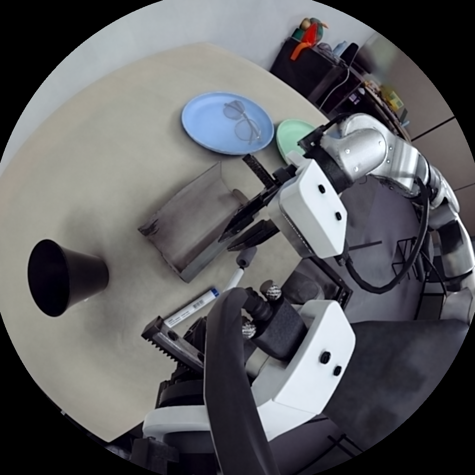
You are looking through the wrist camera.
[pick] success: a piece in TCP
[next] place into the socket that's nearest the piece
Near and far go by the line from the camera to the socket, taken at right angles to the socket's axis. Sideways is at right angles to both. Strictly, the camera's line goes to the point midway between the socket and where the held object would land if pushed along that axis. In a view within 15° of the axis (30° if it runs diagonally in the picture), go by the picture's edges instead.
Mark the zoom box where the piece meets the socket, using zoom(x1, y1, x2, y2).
zoom(180, 220, 280, 320)
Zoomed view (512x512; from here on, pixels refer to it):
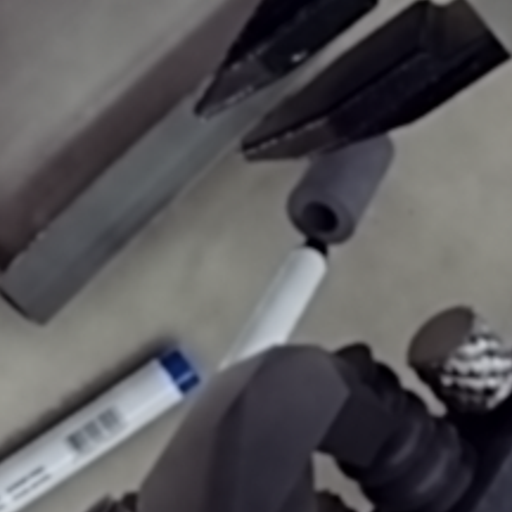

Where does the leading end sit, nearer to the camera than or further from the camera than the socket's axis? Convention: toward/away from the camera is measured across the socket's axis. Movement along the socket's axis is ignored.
Further

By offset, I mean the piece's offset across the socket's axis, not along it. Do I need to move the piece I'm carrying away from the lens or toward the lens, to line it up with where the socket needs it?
I need to move it toward the lens.

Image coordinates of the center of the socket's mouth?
(319, 217)

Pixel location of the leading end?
(316, 247)

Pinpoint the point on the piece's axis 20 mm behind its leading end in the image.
(284, 301)

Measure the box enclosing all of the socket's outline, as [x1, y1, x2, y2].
[302, 202, 337, 232]

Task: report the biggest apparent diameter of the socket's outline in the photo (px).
39

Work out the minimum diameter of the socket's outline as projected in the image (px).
26

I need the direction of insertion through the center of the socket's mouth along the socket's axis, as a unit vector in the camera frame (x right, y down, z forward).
[0.40, -0.52, 0.76]

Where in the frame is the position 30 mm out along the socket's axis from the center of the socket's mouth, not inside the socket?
(270, 298)

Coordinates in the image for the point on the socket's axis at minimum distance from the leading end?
(310, 232)

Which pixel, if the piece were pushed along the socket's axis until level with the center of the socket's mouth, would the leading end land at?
(325, 232)
